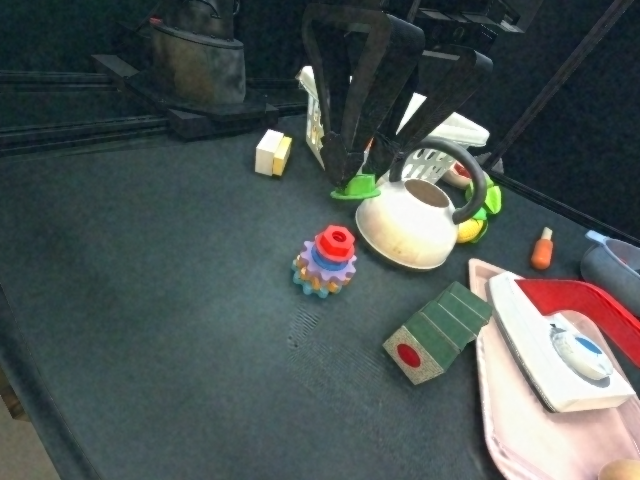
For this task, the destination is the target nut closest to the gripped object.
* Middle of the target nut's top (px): (339, 236)
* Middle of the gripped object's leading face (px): (355, 195)
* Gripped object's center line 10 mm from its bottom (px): (355, 180)
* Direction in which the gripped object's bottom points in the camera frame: [0.06, 0.94, 0.35]
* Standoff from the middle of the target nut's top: 39 mm
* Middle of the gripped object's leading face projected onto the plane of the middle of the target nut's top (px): (338, 234)
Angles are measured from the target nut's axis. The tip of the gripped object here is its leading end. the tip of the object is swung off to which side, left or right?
right
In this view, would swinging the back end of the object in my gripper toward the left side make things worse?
Yes
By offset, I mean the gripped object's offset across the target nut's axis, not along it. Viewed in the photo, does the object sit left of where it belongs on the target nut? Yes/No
Yes
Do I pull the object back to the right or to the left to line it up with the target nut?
right
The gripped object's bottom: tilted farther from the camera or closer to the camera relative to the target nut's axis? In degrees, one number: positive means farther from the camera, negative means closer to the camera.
-19
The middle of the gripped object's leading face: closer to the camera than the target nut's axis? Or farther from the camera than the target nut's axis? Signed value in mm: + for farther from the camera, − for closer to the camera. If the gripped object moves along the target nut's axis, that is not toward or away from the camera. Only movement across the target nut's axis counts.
1
